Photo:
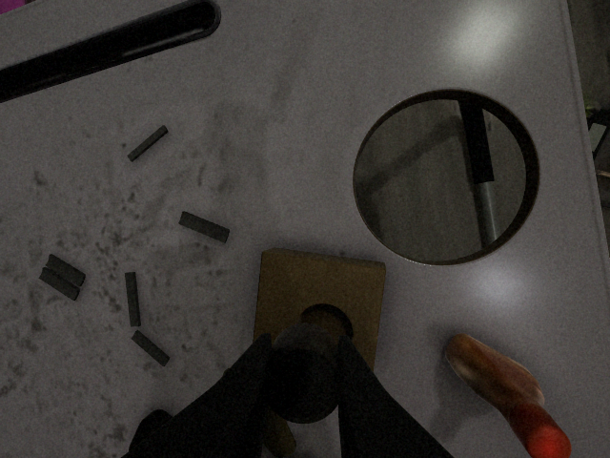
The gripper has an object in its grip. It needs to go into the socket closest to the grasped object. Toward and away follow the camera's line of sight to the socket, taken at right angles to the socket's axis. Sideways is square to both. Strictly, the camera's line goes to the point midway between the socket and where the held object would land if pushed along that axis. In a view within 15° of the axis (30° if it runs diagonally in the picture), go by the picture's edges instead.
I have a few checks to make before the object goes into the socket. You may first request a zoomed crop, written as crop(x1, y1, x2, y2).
crop(220, 270, 370, 420)
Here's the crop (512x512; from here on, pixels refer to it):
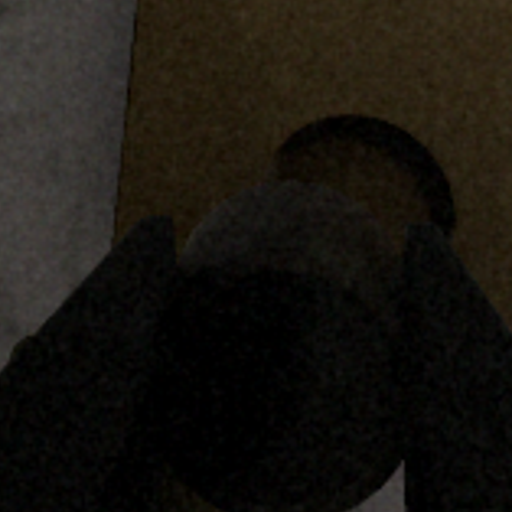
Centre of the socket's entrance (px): (355, 213)
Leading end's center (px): (290, 295)
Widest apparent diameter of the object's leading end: 235 px
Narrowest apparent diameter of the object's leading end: 228 px
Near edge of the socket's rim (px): (395, 125)
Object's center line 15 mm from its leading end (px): (284, 366)
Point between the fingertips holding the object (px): (288, 269)
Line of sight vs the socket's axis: 22°
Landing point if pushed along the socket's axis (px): (341, 190)
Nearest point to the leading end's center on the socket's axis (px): (307, 324)

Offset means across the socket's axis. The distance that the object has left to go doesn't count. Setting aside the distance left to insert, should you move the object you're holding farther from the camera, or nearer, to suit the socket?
Farther

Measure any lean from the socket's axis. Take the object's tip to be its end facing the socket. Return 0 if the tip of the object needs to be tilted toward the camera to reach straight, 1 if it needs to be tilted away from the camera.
0

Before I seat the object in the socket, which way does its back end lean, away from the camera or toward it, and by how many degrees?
Toward the camera, by 5 degrees.

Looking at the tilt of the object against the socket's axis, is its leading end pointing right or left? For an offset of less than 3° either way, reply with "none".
Left
